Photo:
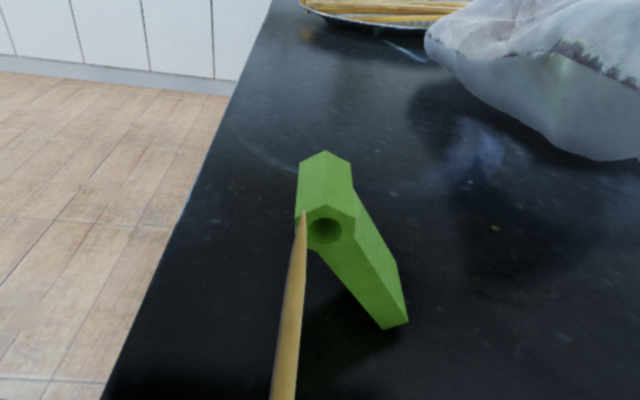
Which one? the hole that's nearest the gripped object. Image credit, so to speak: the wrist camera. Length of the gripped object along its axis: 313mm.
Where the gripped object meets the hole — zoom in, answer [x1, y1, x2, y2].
[220, 120, 370, 270]
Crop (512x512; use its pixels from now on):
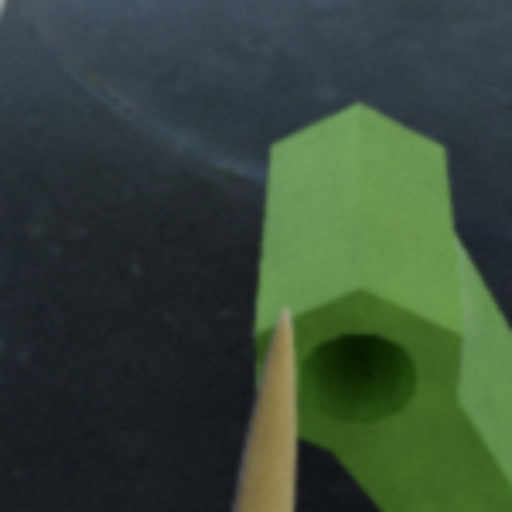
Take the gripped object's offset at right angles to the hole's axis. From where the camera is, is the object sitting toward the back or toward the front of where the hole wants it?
front
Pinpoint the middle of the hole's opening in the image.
(358, 379)
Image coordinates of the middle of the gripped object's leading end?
(285, 310)
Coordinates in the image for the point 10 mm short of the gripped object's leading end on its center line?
(276, 407)
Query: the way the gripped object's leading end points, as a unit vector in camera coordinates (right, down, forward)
[0.03, -0.65, 0.76]
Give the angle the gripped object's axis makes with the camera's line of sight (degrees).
42
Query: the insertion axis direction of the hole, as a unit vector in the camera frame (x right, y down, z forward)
[0.00, -0.60, 0.80]
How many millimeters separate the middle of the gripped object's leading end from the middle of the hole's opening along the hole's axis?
1.4 mm
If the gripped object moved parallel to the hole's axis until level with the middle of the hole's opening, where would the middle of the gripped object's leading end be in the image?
(286, 298)
